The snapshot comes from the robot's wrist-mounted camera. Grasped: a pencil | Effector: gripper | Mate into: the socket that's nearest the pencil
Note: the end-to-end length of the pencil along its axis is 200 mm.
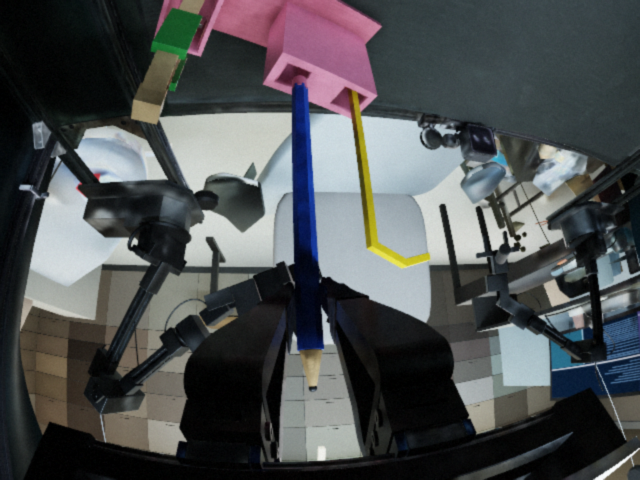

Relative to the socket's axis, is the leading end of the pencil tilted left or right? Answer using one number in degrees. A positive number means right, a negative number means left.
-1
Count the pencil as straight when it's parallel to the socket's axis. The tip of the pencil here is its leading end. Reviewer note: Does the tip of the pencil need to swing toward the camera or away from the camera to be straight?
The tip needs to swing 5° toward the camera.
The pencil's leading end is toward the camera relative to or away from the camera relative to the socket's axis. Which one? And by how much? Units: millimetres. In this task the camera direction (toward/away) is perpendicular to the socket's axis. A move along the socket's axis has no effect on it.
Toward, 0.4 mm
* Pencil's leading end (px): (299, 80)
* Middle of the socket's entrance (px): (292, 76)
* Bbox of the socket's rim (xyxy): [274, 62, 311, 90]
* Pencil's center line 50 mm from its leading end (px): (300, 124)
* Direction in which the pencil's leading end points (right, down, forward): [-0.06, -0.89, 0.45]
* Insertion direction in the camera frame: [-0.04, -0.93, 0.37]
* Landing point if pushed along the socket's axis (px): (299, 76)
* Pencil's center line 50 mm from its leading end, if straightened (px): (299, 130)
